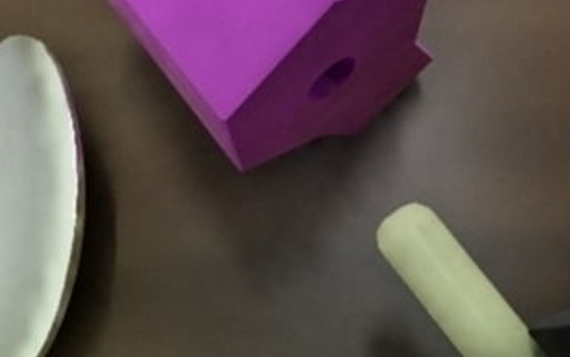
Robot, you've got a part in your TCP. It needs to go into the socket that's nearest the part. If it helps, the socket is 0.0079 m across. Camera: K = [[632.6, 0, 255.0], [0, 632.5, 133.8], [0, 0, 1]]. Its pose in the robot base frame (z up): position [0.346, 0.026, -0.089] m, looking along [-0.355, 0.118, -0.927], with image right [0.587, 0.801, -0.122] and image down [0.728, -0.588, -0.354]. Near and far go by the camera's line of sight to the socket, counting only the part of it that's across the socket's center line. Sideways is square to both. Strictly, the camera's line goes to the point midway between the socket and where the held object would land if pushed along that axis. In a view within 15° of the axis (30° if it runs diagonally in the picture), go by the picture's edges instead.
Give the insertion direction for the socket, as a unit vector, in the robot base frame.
[-1.00, 0.00, 0.00]
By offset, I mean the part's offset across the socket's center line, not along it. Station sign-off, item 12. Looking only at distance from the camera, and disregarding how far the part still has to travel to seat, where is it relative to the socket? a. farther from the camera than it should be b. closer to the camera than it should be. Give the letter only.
b
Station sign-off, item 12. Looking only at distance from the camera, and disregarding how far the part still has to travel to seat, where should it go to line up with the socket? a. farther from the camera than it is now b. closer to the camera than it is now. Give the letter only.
a
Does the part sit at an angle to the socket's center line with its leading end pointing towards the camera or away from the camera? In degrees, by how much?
Towards, 5 degrees
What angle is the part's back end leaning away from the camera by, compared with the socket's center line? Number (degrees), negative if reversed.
5
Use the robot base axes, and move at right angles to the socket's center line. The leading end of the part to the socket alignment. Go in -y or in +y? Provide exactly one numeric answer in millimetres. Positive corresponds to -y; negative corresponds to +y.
-5.7
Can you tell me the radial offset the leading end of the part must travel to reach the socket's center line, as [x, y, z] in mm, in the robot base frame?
[0.0, 5.7, -1.7]
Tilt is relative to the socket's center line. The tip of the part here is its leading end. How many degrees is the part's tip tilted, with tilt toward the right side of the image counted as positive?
2°
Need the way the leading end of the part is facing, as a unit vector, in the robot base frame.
[-1.00, 0.02, 0.09]
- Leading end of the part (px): [392, 214]
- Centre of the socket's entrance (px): [331, 79]
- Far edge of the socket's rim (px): [337, 88]
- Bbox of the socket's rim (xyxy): [307, 57, 355, 101]
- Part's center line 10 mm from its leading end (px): [451, 287]
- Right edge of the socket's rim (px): [355, 58]
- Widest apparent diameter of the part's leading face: 58 px
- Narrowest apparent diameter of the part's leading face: 3 px
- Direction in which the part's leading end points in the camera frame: [-0.58, -0.77, 0.27]
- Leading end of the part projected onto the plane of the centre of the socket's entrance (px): [295, 100]
